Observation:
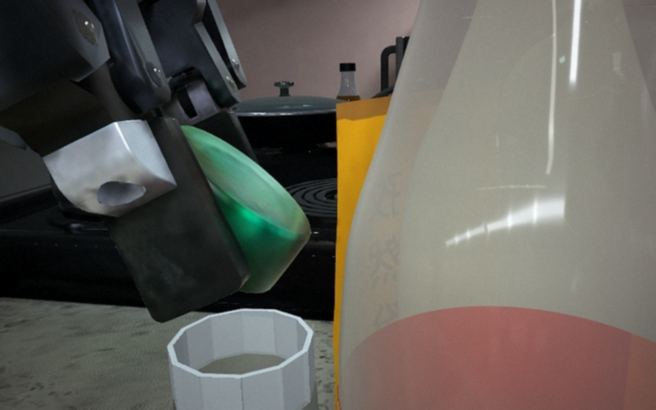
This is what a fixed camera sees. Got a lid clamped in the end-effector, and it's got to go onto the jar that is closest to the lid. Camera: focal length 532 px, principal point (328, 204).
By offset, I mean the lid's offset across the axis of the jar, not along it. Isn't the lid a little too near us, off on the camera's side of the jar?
No

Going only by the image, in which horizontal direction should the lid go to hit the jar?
Rightward

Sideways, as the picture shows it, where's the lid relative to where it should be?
Too far left

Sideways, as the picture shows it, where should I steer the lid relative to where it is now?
Further right

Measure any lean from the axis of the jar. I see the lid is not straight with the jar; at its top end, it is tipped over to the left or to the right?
It is tipped to the right.

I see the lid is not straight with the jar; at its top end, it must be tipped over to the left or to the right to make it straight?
It must be tipped to the left.

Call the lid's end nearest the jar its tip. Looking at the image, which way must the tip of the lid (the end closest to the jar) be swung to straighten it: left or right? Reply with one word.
right

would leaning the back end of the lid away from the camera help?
yes

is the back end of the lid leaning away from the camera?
no

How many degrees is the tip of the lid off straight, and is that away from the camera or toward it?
11.0°, away from the camera
